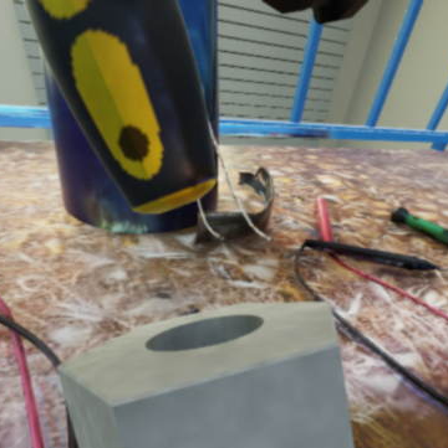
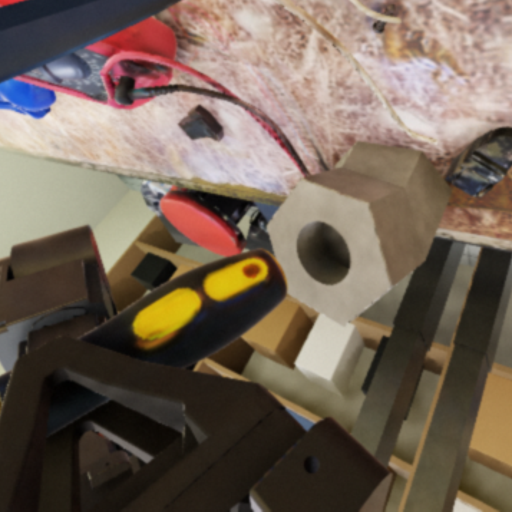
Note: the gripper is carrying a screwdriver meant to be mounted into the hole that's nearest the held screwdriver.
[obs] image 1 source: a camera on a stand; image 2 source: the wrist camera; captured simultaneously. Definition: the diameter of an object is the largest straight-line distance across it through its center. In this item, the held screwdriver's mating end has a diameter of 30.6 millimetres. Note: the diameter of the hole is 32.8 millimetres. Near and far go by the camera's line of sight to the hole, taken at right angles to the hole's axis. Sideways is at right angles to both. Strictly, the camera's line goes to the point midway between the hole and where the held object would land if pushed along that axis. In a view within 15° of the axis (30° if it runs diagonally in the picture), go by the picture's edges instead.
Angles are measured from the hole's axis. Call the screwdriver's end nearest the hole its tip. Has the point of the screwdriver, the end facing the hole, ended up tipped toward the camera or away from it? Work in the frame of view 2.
Toward the camera

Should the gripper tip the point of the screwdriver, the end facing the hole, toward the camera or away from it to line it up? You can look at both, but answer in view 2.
Away from it

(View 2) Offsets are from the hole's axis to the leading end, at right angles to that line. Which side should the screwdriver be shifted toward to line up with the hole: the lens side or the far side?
the far side

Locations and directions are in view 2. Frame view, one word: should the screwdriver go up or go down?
down
